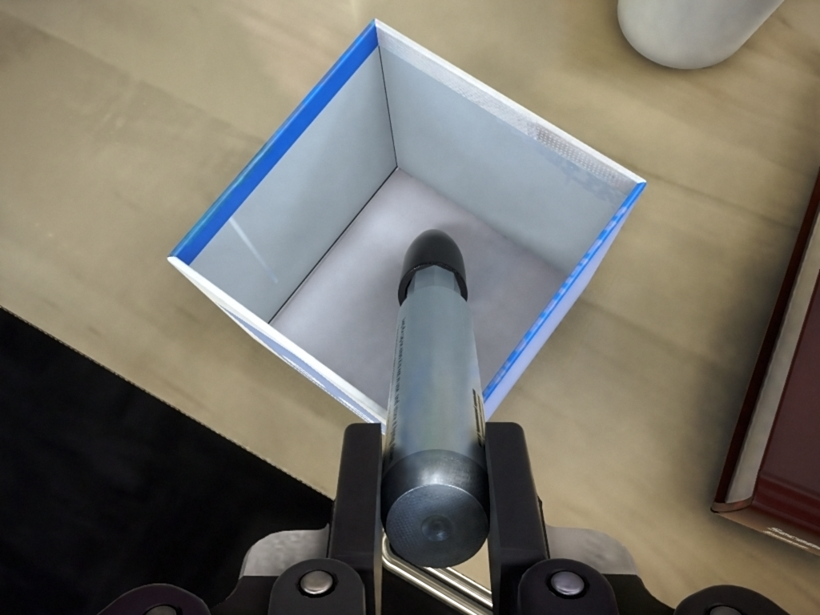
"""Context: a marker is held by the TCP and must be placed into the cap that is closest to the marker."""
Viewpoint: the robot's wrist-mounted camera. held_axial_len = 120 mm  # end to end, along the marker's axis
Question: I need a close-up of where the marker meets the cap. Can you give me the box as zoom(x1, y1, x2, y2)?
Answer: zoom(370, 220, 520, 370)
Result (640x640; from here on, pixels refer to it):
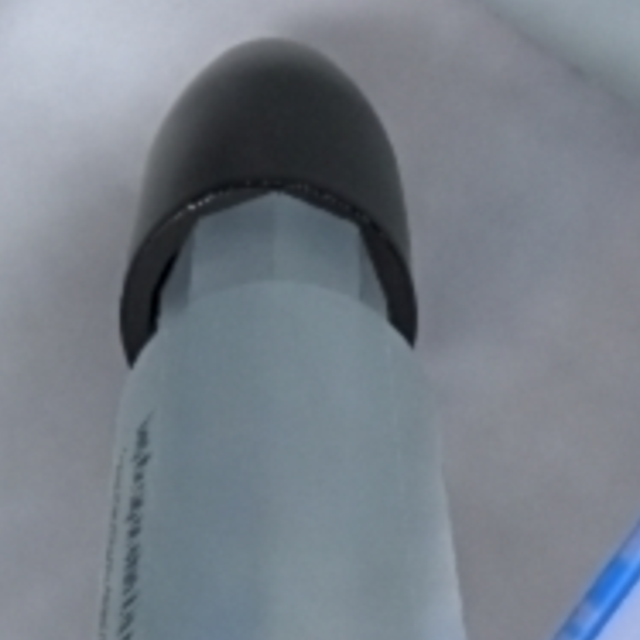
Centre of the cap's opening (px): (268, 324)
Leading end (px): (273, 297)
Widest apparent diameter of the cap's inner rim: 241 px
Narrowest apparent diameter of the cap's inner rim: 222 px
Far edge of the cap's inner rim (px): (265, 435)
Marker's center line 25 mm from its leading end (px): (273, 427)
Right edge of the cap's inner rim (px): (390, 327)
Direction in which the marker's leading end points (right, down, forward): [0.03, -0.37, 0.93]
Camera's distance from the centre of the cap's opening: 24.2 cm
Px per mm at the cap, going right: 13.5
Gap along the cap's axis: 2 mm
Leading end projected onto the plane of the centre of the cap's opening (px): (274, 289)
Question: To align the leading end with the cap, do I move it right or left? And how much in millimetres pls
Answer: 0 mm
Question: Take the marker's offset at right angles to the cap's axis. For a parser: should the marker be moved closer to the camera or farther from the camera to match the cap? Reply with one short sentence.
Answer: It should be moved farther from the camera.
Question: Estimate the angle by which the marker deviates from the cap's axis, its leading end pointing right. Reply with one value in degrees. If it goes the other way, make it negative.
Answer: 0
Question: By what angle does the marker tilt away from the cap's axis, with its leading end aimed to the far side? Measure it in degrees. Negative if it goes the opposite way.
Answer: +1
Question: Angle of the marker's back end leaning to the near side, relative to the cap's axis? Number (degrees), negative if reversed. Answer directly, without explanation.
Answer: +1
